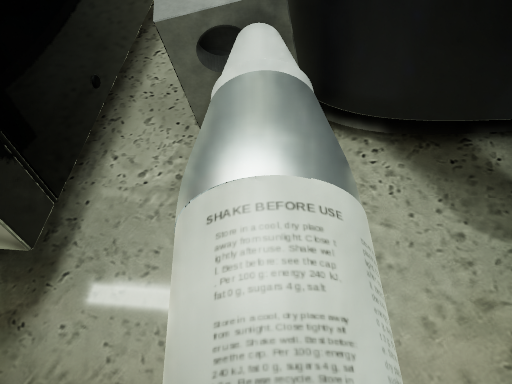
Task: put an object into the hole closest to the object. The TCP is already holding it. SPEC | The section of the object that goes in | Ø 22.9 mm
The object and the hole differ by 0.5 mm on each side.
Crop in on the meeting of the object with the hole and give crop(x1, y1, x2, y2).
crop(170, 0, 380, 210)
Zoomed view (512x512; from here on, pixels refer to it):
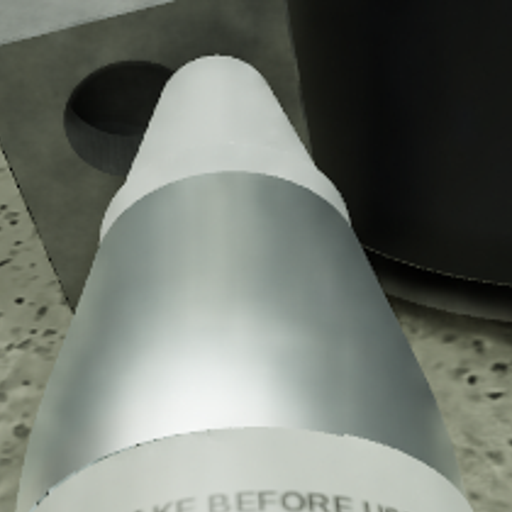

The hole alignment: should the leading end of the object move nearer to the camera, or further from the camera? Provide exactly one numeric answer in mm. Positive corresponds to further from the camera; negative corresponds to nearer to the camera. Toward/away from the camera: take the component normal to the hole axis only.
+6.6

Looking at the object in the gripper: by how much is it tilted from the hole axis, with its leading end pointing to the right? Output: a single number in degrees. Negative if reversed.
+4

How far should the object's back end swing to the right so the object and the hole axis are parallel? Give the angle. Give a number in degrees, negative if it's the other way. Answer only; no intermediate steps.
+4
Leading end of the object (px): (215, 96)
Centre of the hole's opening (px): (133, 121)
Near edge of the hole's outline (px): (122, 60)
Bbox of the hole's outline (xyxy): [63, 60, 201, 177]
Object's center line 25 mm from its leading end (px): (221, 193)
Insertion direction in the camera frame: [-0.10, -0.79, 0.61]
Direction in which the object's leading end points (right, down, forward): [-0.03, -0.79, 0.61]
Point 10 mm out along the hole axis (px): (136, 157)
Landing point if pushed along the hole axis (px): (211, 75)
